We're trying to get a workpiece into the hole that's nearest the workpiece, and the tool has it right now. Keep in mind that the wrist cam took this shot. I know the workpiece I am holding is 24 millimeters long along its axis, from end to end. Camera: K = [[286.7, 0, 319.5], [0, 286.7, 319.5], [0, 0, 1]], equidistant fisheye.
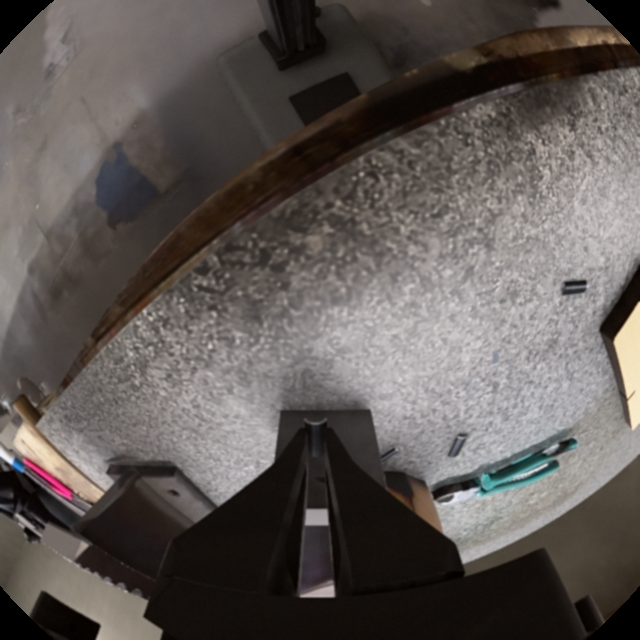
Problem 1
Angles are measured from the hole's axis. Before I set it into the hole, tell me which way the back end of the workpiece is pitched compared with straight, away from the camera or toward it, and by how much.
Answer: Toward the camera by 4°

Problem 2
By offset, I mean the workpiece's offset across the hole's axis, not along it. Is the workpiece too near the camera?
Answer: No

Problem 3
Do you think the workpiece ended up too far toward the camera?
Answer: No

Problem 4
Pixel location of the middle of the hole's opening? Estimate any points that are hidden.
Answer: [325, 480]

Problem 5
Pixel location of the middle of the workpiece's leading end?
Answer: [316, 454]

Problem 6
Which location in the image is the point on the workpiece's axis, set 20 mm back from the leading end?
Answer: [315, 427]

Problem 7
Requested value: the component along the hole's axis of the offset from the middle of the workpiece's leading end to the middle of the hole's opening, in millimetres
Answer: 18.2 mm

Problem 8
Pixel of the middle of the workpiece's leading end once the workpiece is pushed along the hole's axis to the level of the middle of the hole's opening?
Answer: [316, 476]
